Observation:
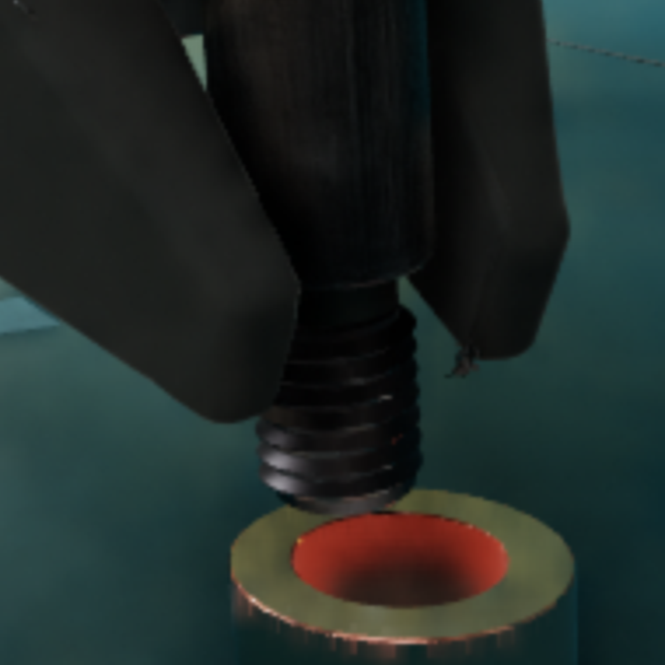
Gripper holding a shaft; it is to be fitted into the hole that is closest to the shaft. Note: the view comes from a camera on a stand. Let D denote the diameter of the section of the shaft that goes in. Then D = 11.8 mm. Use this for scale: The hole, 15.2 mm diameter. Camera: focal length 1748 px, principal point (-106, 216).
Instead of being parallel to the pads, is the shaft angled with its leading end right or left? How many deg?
right, 1 deg
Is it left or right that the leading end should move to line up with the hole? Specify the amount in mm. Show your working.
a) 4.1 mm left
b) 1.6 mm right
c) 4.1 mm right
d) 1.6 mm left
Leading end at (337, 486), hole at (397, 557)
Gap along the axis ≈ 6.0 mm
Pushed straight in, it lands at (340, 559)
Its miss has a component of 56.6 px left
Scale that way ≈ 13.8 px/mm
Offset = 56.6 / 13.8 = 4.1 mm
So: c
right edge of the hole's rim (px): (505, 557)
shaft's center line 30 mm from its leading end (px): (312, 92)
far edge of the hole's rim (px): (393, 512)
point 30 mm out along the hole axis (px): (381, 169)
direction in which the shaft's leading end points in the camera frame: [0.12, 0.96, 0.26]
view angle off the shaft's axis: 65 deg
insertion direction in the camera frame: [0.11, 0.96, 0.26]
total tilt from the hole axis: 1 deg
